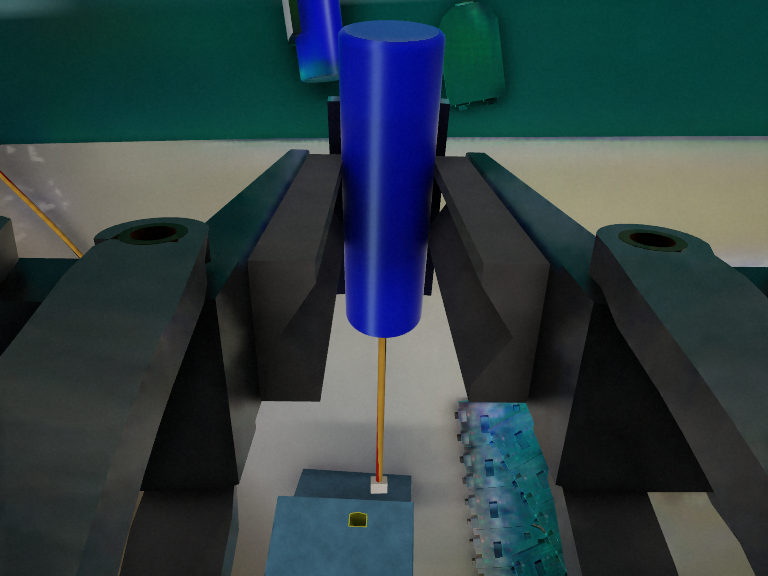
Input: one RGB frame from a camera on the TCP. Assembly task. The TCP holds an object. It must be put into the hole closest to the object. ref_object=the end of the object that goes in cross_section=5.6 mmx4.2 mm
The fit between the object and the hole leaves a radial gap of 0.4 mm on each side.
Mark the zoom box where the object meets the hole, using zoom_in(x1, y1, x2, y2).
zoom_in(310, 410, 450, 550)
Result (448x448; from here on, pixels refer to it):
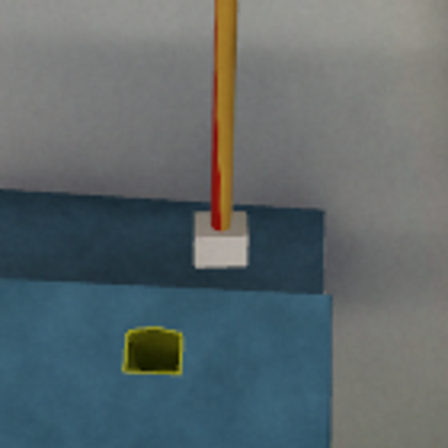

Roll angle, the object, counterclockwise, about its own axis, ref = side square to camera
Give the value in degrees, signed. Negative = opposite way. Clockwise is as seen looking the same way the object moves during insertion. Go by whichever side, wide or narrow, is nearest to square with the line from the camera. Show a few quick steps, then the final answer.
Across its leading end, its midline runs from (194, 253) to (246, 252)
Square to the camera, that would run from (194, 252) to (246, 254)
So it's rolled about 3° counterclockwise
=> +3

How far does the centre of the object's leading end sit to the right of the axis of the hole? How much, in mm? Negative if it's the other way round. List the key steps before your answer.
Leading end at (220, 253), hole at (153, 350)
Gap along the axis ≈ 34.4 mm
Pushed straight in, it lands at (219, 352)
Its miss has a component of 66.1 px right
Scale that way ≈ 8.12 px/mm
Offset = 66.1 / 8.12 = 8.1 mm
=> +8.1

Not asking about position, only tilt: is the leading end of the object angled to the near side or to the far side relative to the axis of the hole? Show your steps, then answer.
If it were straight, the object would be seen about 19° from end-on
It's seen about 32° from end-on
Its rear end leans 32 - 19 = 13° to the far side, so its leading end points to the near side
=> near side
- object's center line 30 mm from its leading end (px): (225, 78)
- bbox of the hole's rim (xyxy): [126, 329, 180, 372]
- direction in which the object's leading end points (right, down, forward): [-0.02, 0.79, 0.61]
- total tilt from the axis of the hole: 12 deg
